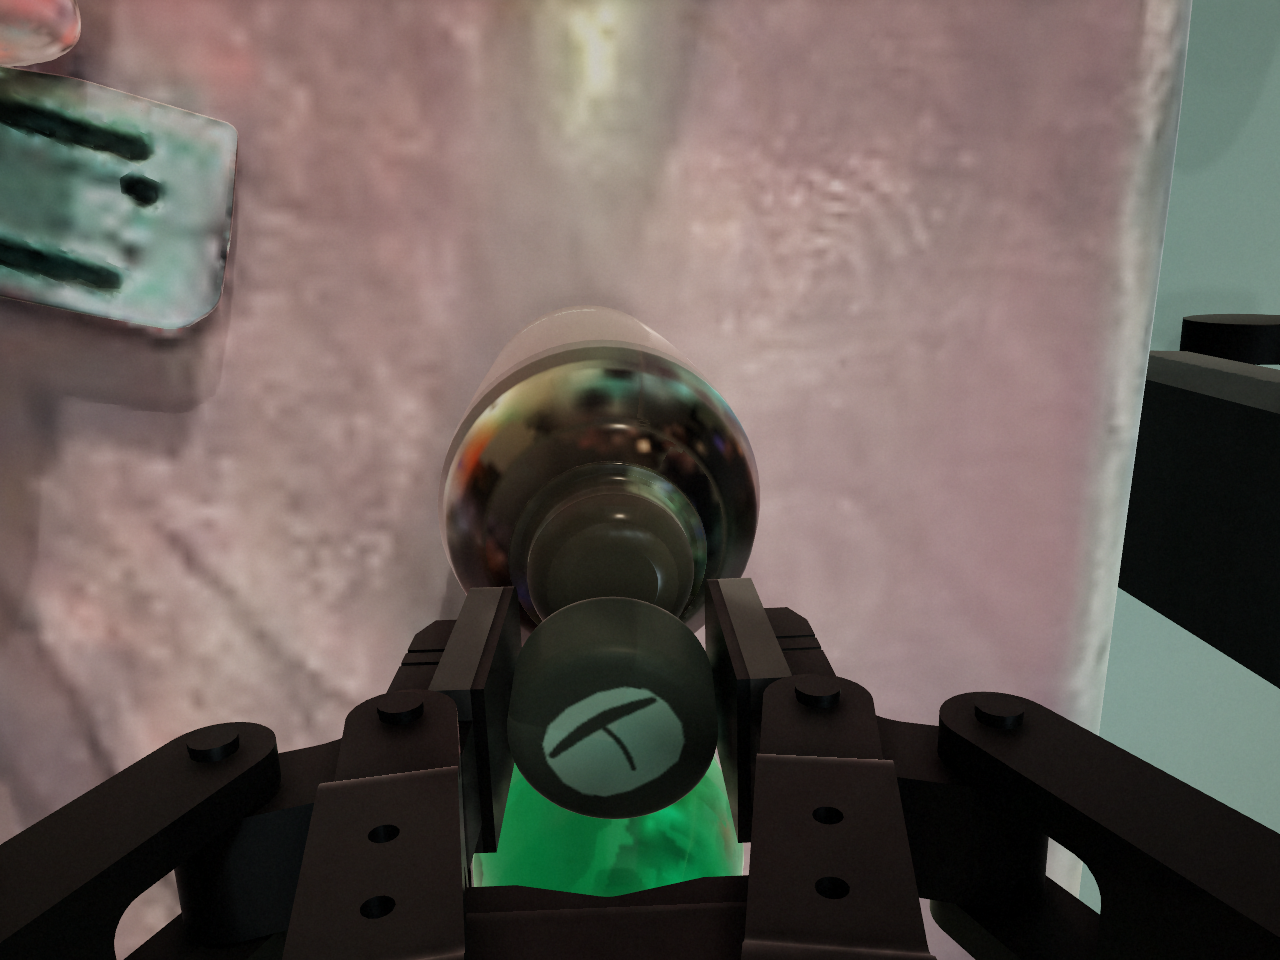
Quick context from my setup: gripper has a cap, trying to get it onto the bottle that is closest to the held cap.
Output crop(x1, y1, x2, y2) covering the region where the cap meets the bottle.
crop(330, 440, 810, 920)
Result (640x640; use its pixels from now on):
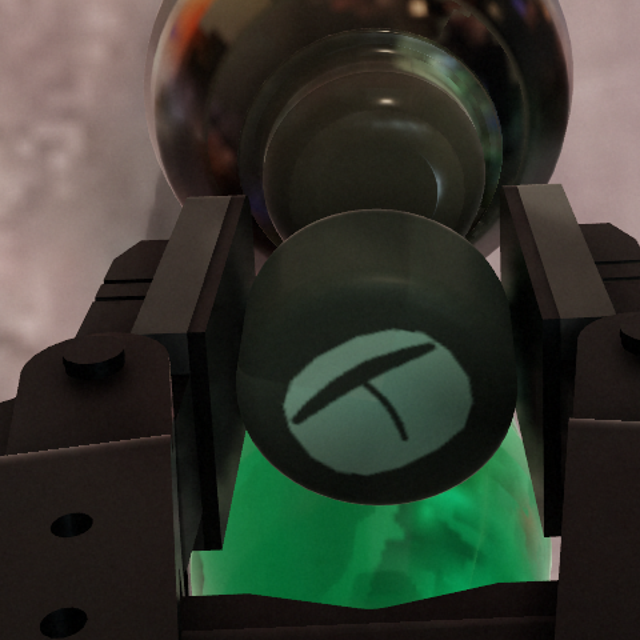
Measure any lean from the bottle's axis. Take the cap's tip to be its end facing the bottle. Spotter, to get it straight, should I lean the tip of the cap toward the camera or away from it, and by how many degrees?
Away from the camera, 8°
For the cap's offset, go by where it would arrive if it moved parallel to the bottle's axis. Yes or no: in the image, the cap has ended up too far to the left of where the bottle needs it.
Yes
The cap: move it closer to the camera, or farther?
Closer
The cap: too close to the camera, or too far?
Too far
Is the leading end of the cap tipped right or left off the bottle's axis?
right
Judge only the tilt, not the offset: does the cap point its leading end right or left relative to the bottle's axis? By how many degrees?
5 degrees right
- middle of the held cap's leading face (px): [378, 316]
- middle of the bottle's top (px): [378, 196]
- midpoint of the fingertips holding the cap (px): [378, 292]
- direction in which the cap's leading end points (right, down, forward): [-0.03, -0.39, 0.92]
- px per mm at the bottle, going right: 8.8
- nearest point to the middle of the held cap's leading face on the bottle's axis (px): [381, 212]
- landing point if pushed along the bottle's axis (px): [375, 297]
